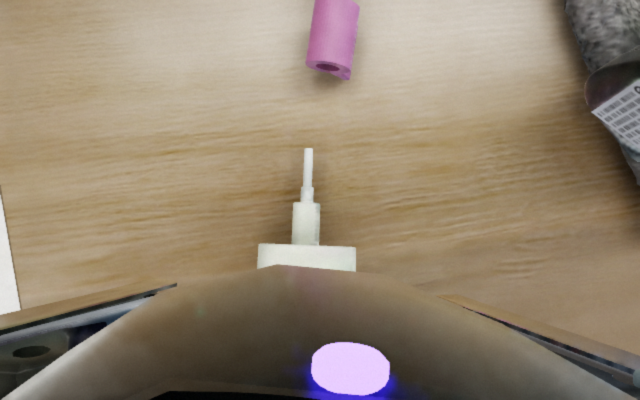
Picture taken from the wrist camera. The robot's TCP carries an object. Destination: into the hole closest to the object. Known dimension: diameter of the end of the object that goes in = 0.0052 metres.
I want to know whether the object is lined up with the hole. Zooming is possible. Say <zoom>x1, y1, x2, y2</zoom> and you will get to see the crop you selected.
<zoom>190, 10, 420, 240</zoom>
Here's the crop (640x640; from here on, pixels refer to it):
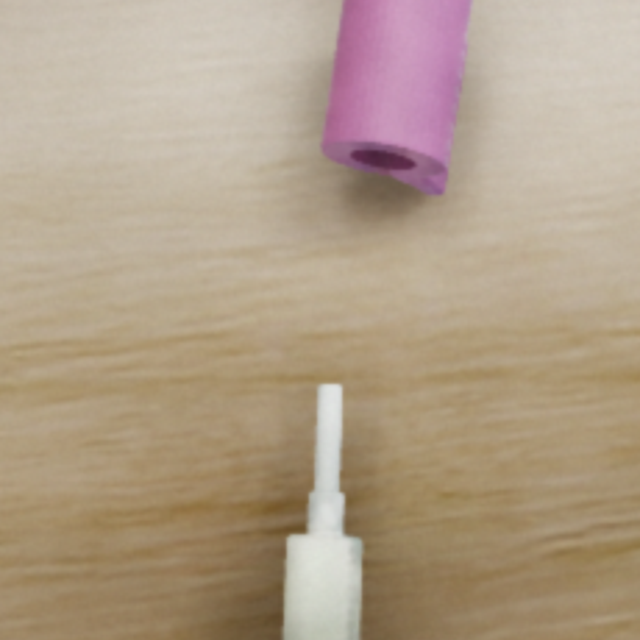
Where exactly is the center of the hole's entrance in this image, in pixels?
(383, 159)
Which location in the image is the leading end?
(330, 387)
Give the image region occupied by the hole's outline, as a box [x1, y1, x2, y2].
[349, 149, 416, 169]
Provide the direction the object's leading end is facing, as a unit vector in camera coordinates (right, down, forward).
[0.03, -0.98, 0.20]
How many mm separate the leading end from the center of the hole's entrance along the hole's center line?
35.5 mm
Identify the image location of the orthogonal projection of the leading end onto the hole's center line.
(347, 391)
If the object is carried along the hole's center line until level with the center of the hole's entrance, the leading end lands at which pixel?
(366, 153)
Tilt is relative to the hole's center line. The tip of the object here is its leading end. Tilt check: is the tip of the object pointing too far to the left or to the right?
left
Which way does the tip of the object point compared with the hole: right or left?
Left
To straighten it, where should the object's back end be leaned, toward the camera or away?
It should be leaned away from the camera.
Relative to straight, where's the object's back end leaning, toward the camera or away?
It's leaning toward the camera.
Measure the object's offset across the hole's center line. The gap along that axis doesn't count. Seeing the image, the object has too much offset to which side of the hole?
The left
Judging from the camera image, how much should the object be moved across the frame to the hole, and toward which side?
2.7 mm toward the right
